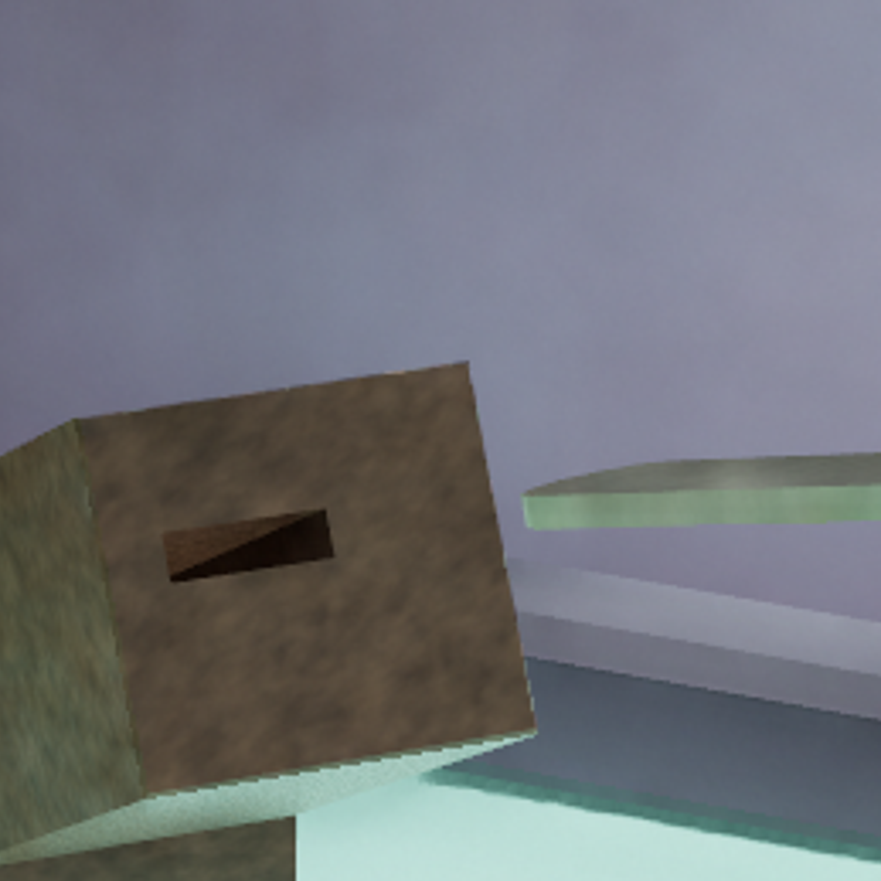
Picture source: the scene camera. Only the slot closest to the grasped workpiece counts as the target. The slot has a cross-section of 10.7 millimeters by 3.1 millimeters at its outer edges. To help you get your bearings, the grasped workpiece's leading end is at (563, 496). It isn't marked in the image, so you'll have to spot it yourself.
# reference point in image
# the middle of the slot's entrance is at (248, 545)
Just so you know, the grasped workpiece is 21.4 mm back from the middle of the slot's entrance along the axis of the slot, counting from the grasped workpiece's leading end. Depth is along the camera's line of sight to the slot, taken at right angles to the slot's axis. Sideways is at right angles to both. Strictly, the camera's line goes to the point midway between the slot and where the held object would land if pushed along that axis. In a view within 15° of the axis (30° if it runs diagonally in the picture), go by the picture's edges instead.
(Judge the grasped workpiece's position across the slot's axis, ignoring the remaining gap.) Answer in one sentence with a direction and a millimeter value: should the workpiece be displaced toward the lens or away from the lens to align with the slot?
It should be displaced 11.7 mm toward the lens.
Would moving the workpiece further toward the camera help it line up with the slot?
Yes
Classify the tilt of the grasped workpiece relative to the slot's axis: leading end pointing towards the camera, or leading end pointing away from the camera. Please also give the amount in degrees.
towards, 6 degrees
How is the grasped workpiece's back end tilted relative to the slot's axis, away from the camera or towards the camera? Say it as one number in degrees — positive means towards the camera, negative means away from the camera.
-6
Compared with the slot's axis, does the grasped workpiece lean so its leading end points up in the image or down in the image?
up
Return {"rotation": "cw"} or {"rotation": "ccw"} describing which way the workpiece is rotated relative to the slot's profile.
{"rotation": "ccw"}
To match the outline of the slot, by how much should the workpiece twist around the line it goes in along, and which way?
Clockwise, 5°.
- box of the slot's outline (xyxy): [161, 508, 334, 583]
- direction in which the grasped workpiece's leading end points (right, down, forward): [-0.54, 0.02, 0.84]
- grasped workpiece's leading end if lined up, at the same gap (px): (362, 495)
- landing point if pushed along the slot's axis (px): (442, 545)
